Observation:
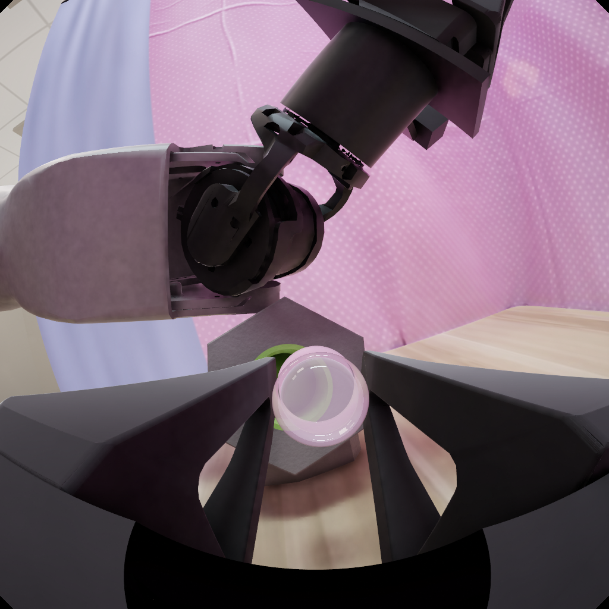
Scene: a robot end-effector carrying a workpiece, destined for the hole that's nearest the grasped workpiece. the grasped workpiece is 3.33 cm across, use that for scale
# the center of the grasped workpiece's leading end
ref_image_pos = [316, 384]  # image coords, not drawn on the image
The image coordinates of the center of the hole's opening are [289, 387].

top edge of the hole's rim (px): [289, 349]
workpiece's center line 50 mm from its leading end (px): [319, 399]
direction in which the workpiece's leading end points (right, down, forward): [0.02, 0.20, 0.98]

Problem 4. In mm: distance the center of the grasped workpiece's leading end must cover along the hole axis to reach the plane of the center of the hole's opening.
Unclear from nearly end-on: roughly 1 to 14 mm. A side view would help.
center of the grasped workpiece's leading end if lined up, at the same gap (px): [289, 388]
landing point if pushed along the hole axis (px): [314, 384]

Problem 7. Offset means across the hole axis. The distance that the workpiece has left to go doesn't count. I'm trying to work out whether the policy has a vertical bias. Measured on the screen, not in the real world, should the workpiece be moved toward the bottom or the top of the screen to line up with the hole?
Bottom

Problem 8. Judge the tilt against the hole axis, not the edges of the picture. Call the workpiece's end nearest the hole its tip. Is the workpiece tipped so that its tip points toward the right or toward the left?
Its tip points toward the right.

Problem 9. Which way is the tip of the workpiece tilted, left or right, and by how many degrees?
Right, 8 degrees
